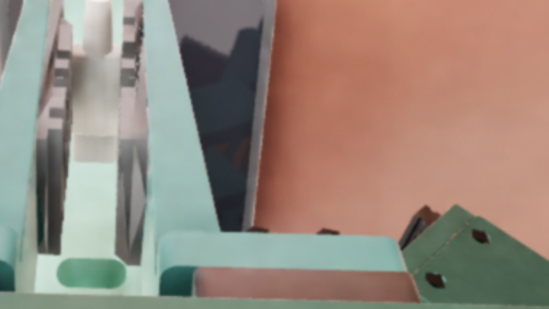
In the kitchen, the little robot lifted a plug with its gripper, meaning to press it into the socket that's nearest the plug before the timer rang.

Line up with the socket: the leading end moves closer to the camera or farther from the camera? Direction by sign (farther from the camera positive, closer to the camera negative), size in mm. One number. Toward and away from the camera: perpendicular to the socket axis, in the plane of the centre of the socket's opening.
-8.5

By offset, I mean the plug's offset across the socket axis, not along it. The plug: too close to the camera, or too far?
Too far

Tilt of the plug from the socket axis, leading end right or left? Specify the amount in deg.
left, 1°

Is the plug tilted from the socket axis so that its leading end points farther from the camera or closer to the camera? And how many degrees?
closer, 3°

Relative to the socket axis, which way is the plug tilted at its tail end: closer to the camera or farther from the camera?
farther
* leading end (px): [94, 160]
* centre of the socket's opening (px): [91, 273]
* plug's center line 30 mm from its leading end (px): [98, 18]
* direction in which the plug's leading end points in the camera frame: [-0.03, 0.85, 0.53]
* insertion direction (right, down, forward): [-0.01, 0.82, 0.58]
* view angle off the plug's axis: 56°
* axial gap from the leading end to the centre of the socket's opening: 21.1 mm
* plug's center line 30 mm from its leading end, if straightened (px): [94, 22]
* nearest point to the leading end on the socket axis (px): [91, 188]
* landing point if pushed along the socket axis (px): [93, 243]
